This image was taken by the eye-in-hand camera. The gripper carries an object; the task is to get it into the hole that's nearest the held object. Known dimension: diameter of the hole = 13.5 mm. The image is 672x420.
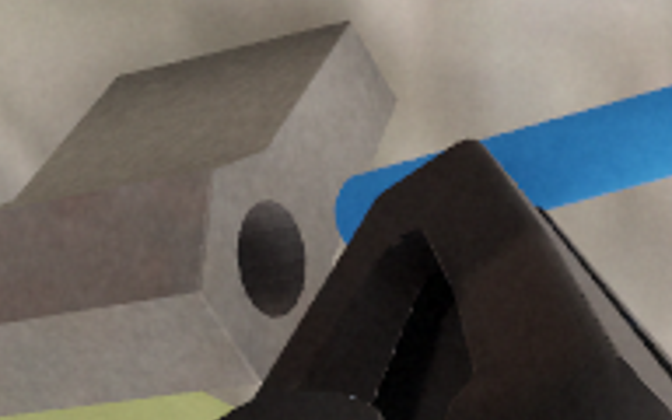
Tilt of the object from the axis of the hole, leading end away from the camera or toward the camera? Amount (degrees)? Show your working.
Leading end at [359, 217]
30 mm back along its center line: [560, 161]
If it were straight, that would be at [587, 177]
The difference has a component of 19.9 px toward the camera
At about 4.09 px/mm, that's 19.9 / 4.09 = 4.9 mm
Its rear end leans asin(4.9 / 30) = 9° that way, so its leading end points away from the camera
Final answer: Away, 9°

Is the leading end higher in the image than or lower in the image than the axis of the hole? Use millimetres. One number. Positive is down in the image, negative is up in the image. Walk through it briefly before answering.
Leading end at [359, 217], hole at [272, 258]
Gap along the axis ≈ 13.2 mm
Pushed straight in, it lands at [268, 233]
Its miss has a component of 24.9 px up in the image
Scale that way ≈ 8.63 px/mm
Offset = 24.9 / 8.63 = 2.9 mm
Final answer: -2.9

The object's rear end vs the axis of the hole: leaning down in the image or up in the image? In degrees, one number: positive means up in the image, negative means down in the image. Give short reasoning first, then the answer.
Leading end at [359, 217]
30 mm back along its center line: [560, 161]
If it were straight, that would be at [587, 177]
The difference has a component of 19.4 px up in the image
At about 9.57 px/mm, that's 19.4 / 9.57 = 2.0 mm
Its rear end leans asin(2.0 / 30) = 4° that way, so its leading end points down in the image
Final answer: 4

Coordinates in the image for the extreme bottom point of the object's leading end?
[367, 259]

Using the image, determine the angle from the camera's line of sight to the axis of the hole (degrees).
54°
